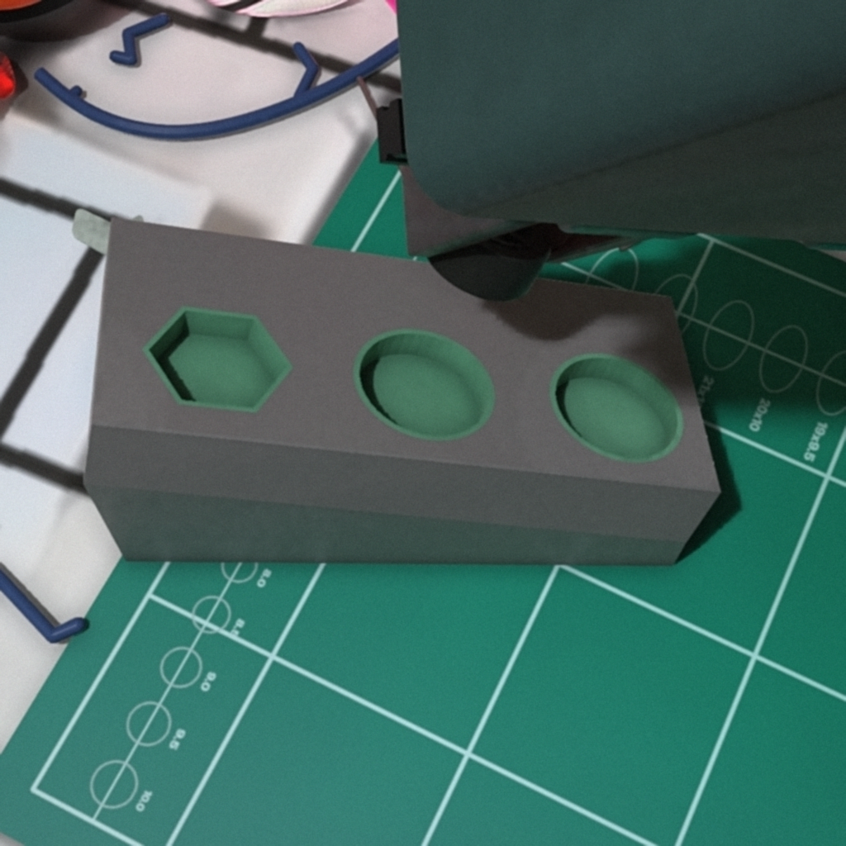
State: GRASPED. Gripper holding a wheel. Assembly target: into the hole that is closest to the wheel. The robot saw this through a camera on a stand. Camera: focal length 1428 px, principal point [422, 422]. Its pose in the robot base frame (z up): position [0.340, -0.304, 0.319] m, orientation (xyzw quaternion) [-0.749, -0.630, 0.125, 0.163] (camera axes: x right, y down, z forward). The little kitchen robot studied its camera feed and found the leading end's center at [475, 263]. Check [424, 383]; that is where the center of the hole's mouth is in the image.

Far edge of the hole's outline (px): [442, 339]
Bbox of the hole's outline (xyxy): [359, 333, 488, 435]
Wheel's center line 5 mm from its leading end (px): [485, 244]
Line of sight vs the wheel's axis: 59 deg
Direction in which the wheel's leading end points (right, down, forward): [-0.40, 0.69, 0.60]
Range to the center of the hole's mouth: 30.7 cm
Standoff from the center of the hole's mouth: 30.8 mm
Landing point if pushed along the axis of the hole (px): [435, 363]
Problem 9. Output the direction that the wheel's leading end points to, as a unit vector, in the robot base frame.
[0.32, -0.44, -0.84]
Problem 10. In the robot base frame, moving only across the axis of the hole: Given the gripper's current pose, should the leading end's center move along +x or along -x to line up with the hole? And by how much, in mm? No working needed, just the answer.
+x, 5.3 mm
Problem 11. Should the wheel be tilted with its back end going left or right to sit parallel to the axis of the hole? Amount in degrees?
Left, 6 deg
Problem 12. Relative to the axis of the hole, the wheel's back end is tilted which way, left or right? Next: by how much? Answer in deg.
Right, 6 deg
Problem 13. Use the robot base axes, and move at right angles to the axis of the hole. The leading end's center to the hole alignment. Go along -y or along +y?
-y
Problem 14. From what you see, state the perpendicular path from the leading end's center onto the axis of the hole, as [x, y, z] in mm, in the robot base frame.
[5.3, -3.3, 2.3]
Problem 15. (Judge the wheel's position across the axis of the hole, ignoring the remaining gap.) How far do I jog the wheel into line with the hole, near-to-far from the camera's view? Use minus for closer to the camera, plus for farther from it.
-6.6 mm
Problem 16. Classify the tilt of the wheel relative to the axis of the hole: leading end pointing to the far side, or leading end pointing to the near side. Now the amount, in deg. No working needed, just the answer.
Near side, 10 deg
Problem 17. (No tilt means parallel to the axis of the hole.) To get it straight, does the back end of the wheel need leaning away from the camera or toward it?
Toward the camera
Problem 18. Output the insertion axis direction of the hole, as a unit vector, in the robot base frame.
[0.23, -0.29, -0.93]
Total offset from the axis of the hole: 6.6 mm
